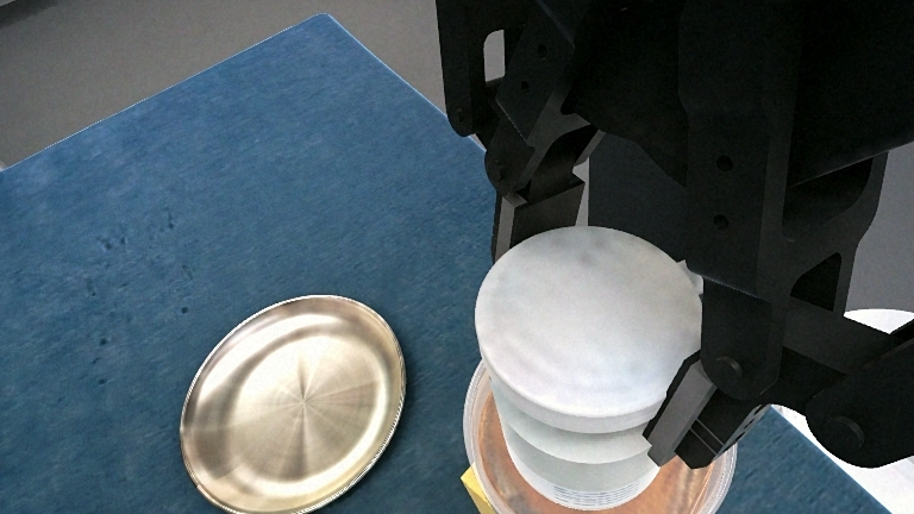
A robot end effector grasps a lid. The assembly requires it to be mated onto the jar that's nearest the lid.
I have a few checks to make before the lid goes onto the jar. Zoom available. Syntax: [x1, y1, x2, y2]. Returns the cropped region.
[410, 134, 790, 514]
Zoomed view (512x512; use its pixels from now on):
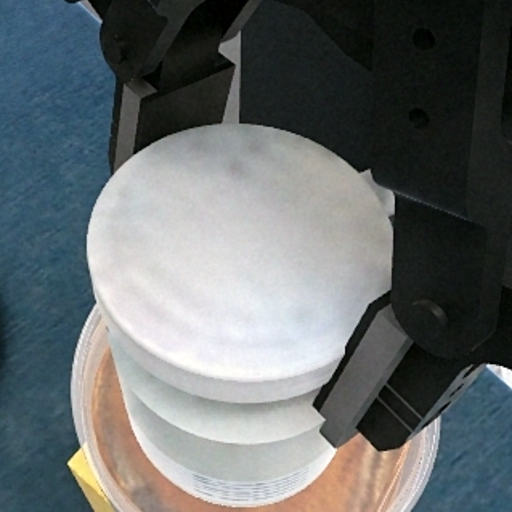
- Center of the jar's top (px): (235, 311)
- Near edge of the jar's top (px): (233, 444)
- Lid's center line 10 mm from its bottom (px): (236, 235)
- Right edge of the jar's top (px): (374, 319)
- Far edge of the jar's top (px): (236, 202)
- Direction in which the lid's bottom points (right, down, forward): [0.13, 0.62, 0.77]
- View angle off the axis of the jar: 26°
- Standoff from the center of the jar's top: 7.2 mm
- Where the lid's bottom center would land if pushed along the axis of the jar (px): (233, 284)
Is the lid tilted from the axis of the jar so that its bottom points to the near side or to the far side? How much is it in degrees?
2° to the near side
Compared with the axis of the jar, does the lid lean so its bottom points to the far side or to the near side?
Near side
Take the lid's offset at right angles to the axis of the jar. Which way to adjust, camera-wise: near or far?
Near.
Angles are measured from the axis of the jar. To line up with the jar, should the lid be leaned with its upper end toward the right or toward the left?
Its upper end should be leaned toward the left.
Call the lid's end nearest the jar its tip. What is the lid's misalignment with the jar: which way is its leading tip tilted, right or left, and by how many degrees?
Left, 2 degrees
